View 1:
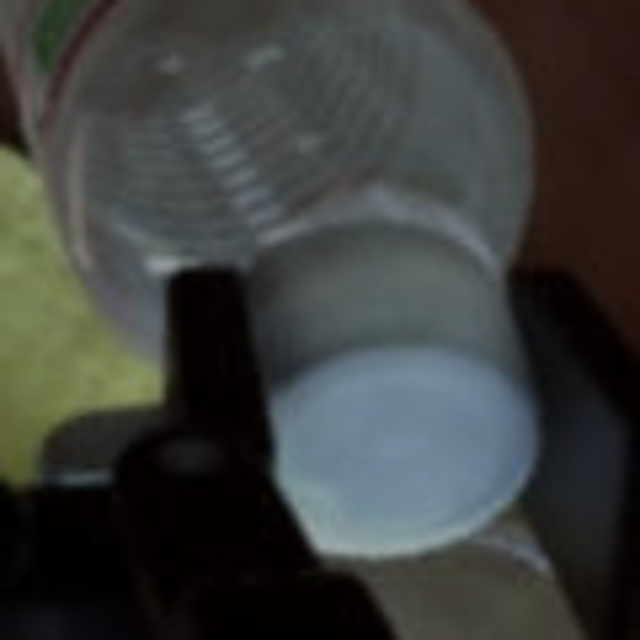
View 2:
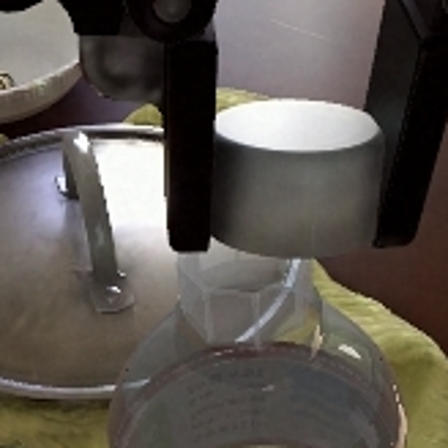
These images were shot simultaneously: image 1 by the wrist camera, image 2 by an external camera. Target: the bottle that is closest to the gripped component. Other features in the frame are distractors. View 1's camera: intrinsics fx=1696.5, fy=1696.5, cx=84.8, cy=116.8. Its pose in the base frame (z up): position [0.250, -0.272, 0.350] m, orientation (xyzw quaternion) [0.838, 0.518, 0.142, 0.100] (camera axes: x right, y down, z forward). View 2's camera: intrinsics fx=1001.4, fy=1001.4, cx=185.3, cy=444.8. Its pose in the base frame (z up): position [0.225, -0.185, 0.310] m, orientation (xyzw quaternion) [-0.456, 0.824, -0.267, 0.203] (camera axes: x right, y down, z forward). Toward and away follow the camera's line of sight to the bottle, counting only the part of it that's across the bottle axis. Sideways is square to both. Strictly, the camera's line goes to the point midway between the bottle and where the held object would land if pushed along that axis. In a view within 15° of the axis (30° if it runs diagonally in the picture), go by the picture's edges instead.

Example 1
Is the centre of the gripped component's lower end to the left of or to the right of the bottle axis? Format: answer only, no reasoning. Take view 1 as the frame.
left
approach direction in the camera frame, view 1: [-0.13, -0.31, 0.94]
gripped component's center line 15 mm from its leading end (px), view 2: (295,134)
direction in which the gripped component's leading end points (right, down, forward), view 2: [0.00, 0.82, 0.57]
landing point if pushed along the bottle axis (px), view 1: (337,302)
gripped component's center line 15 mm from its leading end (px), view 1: (383,442)
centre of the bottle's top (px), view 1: (407,329)
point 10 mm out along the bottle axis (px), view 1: (438,372)
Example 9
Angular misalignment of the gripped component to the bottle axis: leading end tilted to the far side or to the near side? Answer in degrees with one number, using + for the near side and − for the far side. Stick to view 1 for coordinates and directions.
9
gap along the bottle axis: 8.2 mm
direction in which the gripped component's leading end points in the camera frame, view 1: [-0.02, -0.56, 0.83]
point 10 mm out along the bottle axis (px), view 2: (241,206)
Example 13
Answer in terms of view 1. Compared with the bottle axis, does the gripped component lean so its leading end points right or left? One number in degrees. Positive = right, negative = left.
14
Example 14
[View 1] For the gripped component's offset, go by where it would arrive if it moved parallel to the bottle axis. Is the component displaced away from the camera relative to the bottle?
No
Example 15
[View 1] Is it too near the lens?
Yes
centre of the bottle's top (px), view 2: (243,252)
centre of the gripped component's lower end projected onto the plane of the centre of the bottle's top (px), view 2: (290,260)
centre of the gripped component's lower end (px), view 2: (290,222)
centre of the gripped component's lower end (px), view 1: (359,336)
